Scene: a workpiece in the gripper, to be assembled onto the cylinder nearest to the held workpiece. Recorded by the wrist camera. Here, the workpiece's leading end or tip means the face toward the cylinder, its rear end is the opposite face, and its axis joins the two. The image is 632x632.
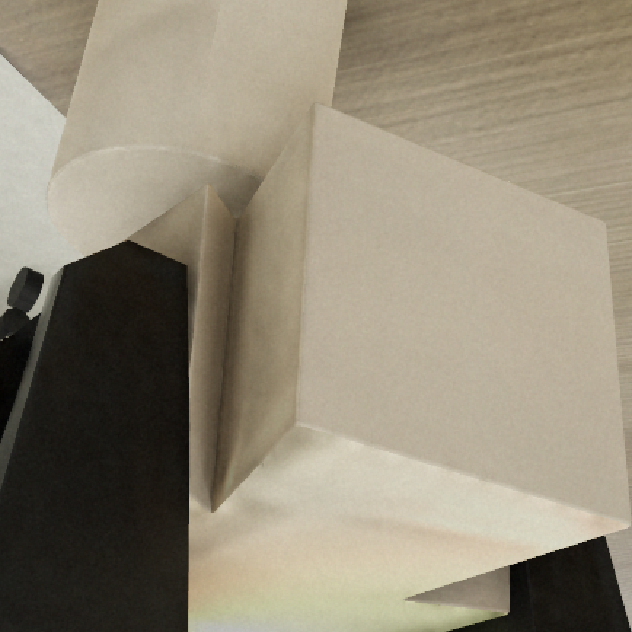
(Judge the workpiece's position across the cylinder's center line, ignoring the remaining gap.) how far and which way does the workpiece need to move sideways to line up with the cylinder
14.5 mm left

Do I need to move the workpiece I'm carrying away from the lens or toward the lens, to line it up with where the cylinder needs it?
I need to move it away from the lens.

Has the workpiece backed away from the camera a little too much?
No

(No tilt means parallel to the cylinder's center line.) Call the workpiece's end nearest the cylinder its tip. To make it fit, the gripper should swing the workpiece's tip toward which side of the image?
Right

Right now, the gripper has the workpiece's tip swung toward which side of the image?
Left

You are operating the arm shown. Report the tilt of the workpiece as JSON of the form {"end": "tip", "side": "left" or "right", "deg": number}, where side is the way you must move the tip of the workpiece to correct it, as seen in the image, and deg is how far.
{"end": "tip", "side": "right", "deg": 5}
